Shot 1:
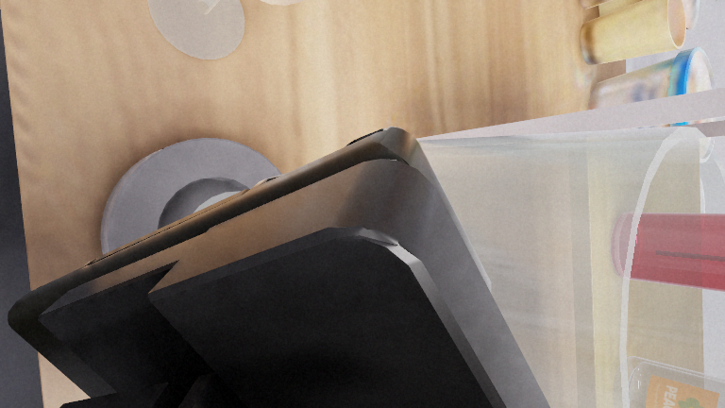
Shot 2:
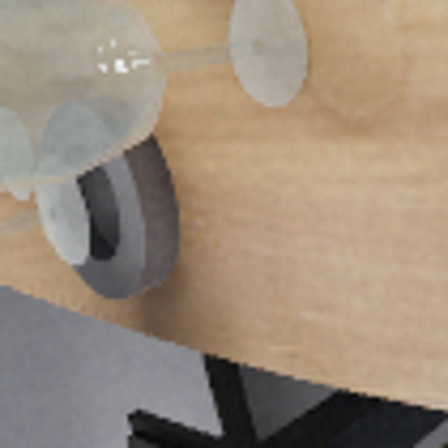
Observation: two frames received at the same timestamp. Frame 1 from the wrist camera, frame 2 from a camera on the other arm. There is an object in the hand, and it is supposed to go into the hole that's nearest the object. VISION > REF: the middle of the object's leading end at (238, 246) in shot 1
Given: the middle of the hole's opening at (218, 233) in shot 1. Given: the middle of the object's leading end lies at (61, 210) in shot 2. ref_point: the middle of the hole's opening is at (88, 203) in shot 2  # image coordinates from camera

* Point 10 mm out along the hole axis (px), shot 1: (224, 234)
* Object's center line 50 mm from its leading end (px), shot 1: (281, 253)
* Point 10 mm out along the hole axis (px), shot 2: (75, 207)
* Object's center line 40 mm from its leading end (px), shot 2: (6, 227)
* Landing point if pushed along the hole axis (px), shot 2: (93, 201)
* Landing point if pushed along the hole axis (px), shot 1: (221, 243)
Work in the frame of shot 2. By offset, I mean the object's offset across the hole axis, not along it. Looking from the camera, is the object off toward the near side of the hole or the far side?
Near side
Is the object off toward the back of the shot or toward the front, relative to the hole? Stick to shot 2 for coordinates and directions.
Toward the front
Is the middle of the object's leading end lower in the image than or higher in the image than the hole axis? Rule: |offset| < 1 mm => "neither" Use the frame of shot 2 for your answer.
neither
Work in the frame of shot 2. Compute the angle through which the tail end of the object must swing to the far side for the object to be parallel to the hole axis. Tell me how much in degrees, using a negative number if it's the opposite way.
-1
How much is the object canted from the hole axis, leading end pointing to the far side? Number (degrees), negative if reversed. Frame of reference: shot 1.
1
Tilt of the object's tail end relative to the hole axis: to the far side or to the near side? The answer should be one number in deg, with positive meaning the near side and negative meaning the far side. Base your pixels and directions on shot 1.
1
